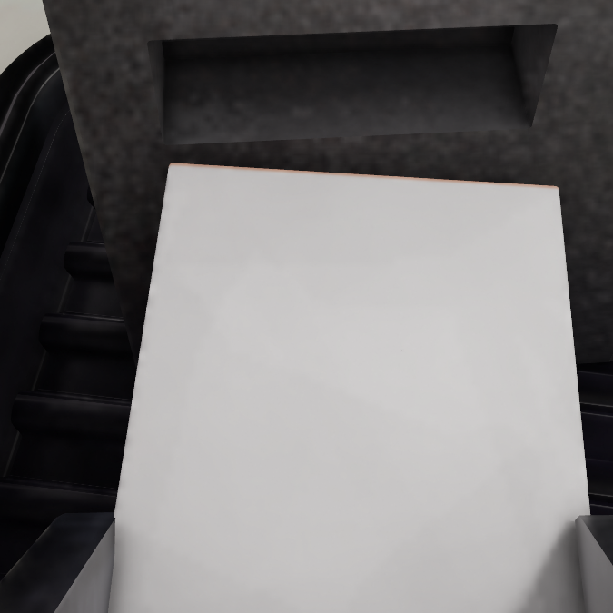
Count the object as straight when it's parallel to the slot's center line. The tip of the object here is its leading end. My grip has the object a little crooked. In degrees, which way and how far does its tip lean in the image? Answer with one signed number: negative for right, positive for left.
-7°
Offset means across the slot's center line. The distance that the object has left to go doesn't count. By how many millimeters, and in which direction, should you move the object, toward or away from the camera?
10.1 mm toward the camera
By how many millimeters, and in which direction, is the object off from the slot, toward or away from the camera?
10.1 mm away from the camera
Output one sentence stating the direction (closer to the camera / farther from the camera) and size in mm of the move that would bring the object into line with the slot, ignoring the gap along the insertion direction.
Move it 10.1 mm closer to the camera.
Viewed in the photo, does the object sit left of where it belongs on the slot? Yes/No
Yes
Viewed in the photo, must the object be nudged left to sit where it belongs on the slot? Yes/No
No
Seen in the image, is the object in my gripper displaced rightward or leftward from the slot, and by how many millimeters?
Leftward, 0.9 mm
